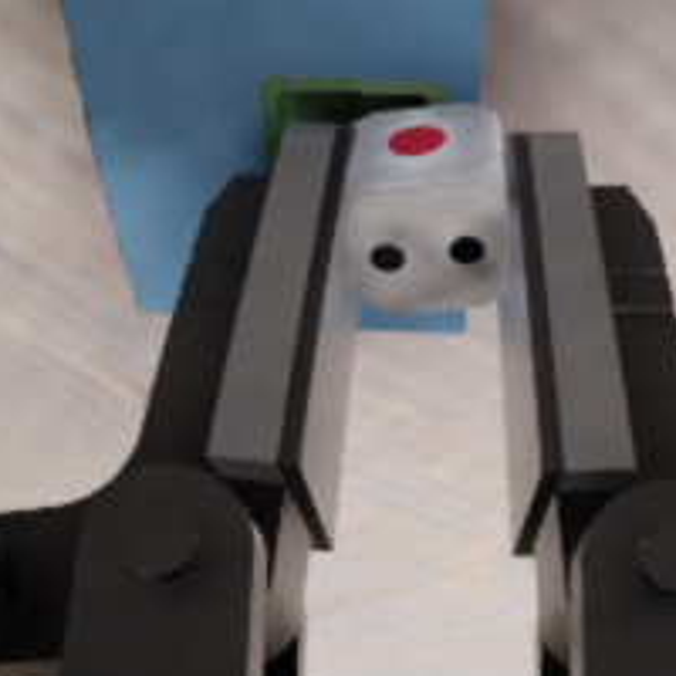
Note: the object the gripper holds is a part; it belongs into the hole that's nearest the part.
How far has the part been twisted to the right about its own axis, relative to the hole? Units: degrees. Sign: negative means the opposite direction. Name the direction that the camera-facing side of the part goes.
-9
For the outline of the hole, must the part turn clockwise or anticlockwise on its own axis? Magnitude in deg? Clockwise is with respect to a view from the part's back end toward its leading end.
9° clockwise
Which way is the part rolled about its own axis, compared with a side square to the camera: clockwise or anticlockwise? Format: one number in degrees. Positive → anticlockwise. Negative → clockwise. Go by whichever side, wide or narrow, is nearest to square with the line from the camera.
9
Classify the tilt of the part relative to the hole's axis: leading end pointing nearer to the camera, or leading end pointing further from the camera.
Further
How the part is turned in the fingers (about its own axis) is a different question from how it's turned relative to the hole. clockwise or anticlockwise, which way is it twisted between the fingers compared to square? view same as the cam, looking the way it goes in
anticlockwise
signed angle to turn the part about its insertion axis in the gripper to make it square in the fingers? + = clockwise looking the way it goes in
+9°
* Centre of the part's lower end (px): (429, 168)
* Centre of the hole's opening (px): (354, 157)
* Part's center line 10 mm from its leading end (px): (427, 221)
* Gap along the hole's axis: 2 mm
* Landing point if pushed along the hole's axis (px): (429, 160)
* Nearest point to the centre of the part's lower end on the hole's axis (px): (352, 165)
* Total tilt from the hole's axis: 3°
